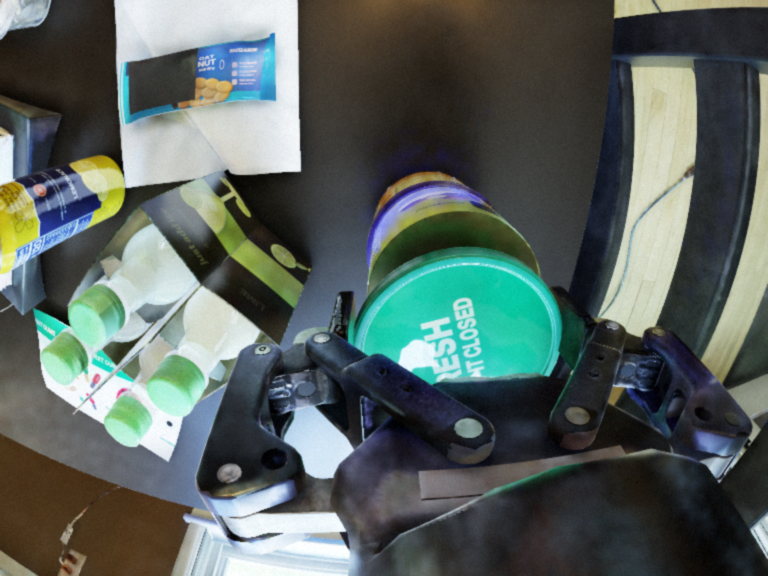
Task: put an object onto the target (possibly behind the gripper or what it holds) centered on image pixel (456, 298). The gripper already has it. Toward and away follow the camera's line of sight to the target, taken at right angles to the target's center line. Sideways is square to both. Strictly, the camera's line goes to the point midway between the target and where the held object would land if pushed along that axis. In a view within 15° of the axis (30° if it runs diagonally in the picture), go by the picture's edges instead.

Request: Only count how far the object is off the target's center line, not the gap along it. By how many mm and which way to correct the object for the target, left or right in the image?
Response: 5.6 mm right
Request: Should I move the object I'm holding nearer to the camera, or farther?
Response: I should move it nearer.
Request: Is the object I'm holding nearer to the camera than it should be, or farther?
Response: It's farther than it should be.
